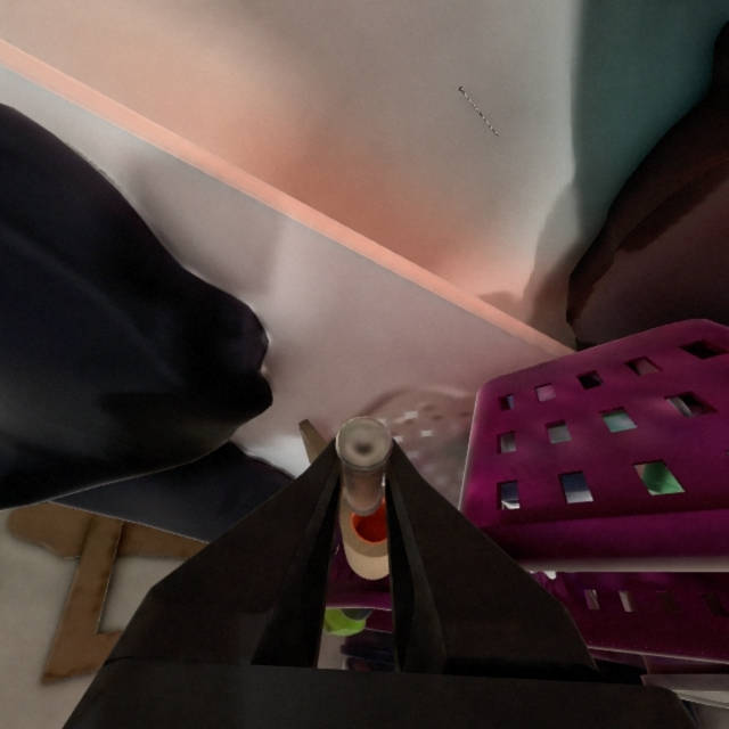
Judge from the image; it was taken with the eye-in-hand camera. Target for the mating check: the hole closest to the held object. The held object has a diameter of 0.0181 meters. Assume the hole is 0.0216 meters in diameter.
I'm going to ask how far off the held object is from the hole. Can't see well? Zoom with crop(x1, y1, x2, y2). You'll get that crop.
crop(270, 380, 470, 580)
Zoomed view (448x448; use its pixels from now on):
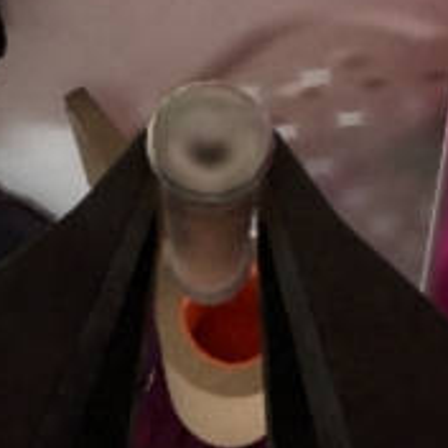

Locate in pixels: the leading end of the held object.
[208, 255]

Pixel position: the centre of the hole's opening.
[231, 308]

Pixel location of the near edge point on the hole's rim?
[231, 363]

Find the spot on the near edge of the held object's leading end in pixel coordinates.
[207, 304]

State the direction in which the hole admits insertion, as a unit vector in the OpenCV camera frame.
[0.00, 0.72, 0.70]

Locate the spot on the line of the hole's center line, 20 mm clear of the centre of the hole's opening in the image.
[233, 275]

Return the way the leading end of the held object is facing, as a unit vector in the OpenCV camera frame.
[-0.01, 0.67, 0.74]

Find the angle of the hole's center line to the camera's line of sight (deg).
17.4°

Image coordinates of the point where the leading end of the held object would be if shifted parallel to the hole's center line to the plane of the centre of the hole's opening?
[209, 295]

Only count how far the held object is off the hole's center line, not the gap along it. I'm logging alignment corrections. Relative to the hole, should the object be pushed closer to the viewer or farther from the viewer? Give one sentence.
It should be pushed closer to the viewer.

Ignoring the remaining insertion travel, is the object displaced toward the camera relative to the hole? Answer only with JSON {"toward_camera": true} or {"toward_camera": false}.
{"toward_camera": false}

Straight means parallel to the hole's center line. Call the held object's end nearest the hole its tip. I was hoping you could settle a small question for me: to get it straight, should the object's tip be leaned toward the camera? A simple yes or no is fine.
Yes

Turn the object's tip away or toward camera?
toward
